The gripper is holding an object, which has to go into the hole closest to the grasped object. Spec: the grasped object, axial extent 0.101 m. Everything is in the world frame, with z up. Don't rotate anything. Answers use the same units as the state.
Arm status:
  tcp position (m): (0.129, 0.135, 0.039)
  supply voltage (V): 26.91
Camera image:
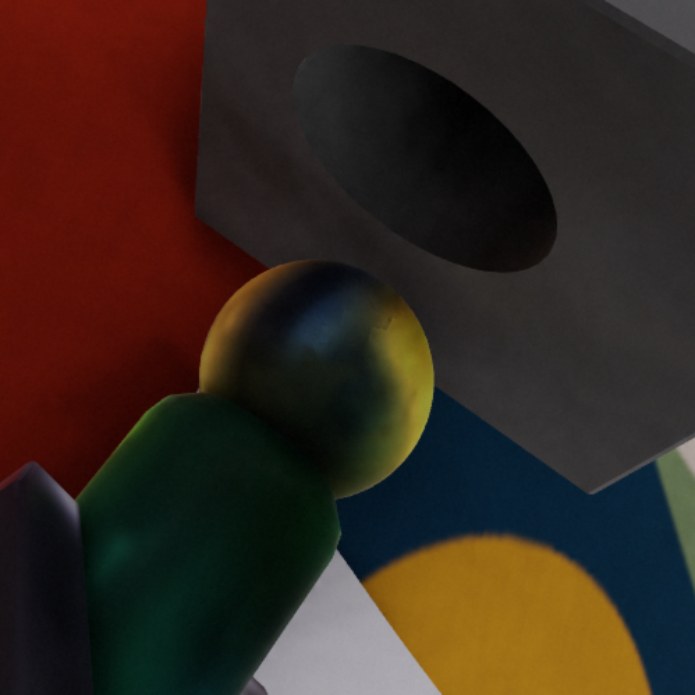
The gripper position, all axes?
(0.129, 0.135, 0.039)
